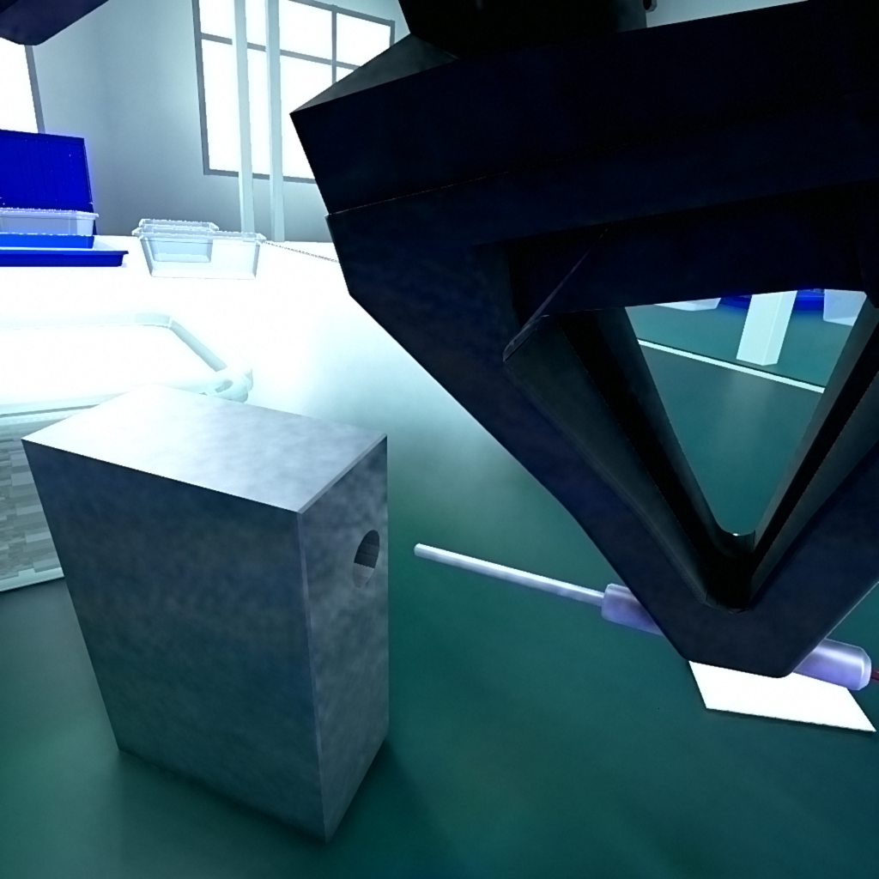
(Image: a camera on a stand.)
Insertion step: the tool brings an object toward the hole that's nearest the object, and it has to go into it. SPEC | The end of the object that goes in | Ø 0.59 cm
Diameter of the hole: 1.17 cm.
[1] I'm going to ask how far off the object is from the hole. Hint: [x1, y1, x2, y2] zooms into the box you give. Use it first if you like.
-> [260, 410, 530, 680]
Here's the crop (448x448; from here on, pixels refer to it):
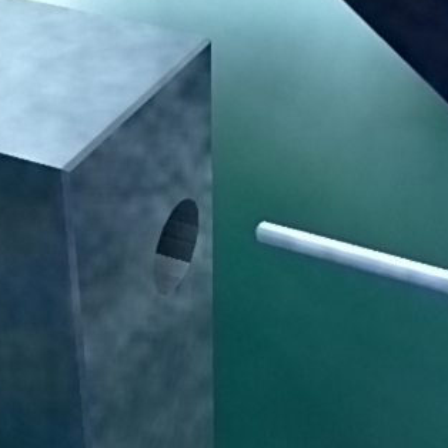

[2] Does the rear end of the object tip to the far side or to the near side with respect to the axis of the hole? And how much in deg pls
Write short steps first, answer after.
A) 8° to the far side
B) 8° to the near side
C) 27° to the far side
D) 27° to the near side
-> Leading end at (258, 230)
20 mm back along its center line: (420, 275)
If it were straight, that would be at (425, 275)
The difference has a component of 3.7 px to the near side
At about 1.35 px/mm, that's 3.7 / 1.35 = 2.7 mm
Its rear end leans asin(2.7 / 20) = 8° that way, so its leading end points to the far side
So: B

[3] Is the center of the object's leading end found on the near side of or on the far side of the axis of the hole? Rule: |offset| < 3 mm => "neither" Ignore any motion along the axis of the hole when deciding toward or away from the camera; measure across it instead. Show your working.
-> Leading end at (258, 230), hole at (177, 246)
Gap along the axis ≈ 9.8 mm
Pushed straight in, it lands at (183, 210)
Its miss has a component of 4.3 px to the near side
Scale that way ≈ 3.16 px/mm
Offset = 4.3 / 3.16 = 1.4 mm
So: neither
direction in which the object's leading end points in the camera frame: [-0.89, -0.16, 0.44]
